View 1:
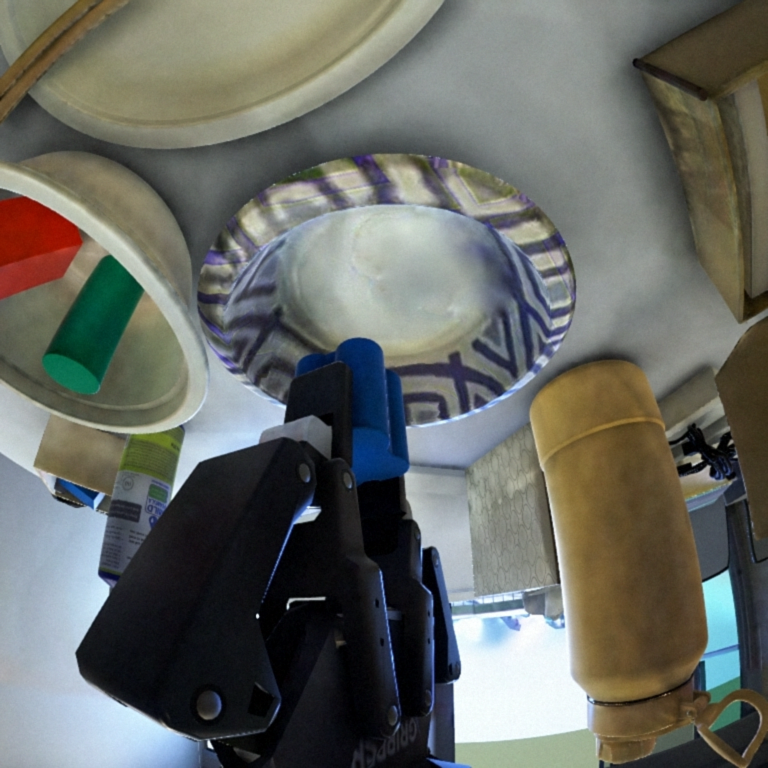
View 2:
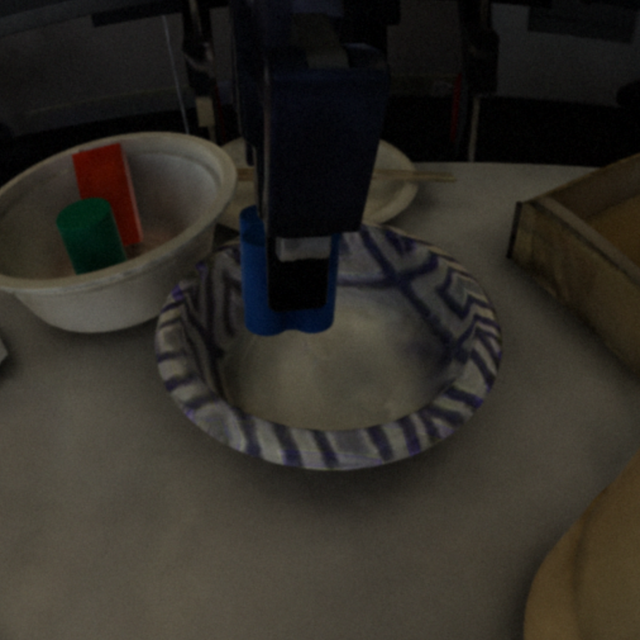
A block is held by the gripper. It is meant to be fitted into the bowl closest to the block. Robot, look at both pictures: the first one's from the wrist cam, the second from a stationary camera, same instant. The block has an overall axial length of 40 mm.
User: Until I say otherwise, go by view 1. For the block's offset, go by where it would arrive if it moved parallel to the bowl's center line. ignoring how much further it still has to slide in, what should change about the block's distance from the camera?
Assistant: make it closer
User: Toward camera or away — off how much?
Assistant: 10.5 mm away from the camera.
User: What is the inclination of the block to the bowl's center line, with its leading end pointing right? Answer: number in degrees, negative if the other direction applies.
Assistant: -1
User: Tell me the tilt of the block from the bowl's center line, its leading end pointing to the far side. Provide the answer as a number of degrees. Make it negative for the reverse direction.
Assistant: 8
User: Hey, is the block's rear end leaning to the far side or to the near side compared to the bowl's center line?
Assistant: near side
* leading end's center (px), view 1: (349, 376)
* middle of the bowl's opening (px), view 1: (387, 350)
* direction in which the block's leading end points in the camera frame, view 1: [-0.05, -0.75, 0.66]
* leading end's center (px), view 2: (286, 307)
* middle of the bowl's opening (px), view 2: (328, 307)
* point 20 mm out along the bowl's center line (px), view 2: (328, 271)
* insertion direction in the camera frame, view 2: [0.12, 0.64, 0.75]
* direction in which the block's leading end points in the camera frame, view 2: [0.05, 0.73, 0.68]
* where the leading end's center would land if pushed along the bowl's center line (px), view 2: (287, 317)
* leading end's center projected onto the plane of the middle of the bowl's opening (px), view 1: (349, 365)
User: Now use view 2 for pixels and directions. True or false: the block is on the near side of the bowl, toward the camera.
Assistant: True
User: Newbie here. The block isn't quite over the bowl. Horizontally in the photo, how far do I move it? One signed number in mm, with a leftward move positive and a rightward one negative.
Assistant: -17.7 mm
